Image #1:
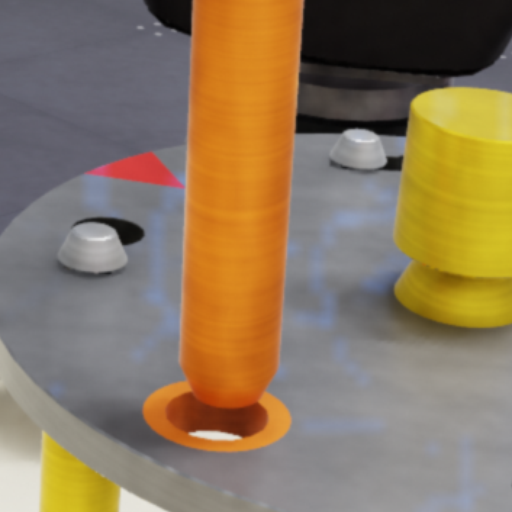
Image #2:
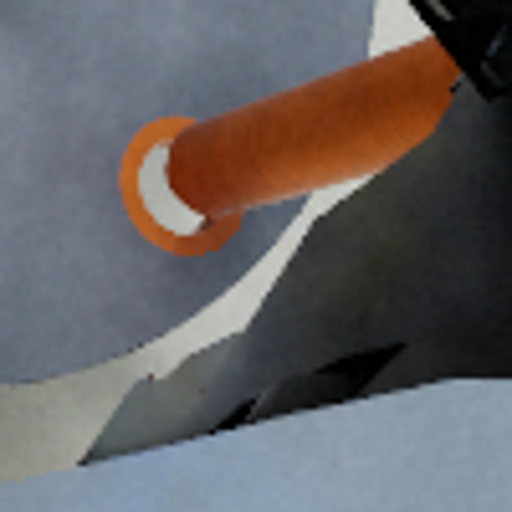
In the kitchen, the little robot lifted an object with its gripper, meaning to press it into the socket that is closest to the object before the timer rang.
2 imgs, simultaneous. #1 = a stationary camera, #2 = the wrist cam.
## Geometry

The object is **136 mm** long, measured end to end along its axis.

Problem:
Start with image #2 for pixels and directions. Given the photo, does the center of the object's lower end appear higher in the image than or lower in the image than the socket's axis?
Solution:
higher
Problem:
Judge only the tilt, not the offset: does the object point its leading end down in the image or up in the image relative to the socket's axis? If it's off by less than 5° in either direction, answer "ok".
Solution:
ok
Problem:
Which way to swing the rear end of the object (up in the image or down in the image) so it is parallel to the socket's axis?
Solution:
up
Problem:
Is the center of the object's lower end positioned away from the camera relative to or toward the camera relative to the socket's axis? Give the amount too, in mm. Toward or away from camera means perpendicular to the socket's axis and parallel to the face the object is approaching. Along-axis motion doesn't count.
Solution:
away, 0.4 mm
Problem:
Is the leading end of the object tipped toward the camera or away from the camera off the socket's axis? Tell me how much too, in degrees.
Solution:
away, 1°
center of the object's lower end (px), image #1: (227, 391)
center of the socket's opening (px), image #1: (217, 414)
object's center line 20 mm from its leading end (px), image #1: (235, 239)
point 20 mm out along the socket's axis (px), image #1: (231, 264)
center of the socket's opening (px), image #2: (184, 185)
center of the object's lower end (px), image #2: (195, 173)
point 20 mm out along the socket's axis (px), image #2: (259, 156)
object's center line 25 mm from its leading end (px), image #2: (293, 142)
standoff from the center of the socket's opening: 3.2 mm
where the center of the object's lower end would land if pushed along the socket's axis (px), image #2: (184, 178)
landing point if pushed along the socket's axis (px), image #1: (225, 414)
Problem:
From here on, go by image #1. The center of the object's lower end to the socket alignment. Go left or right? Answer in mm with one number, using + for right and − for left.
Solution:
-1.0
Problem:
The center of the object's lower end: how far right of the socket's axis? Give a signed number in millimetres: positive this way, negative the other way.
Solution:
+1.0
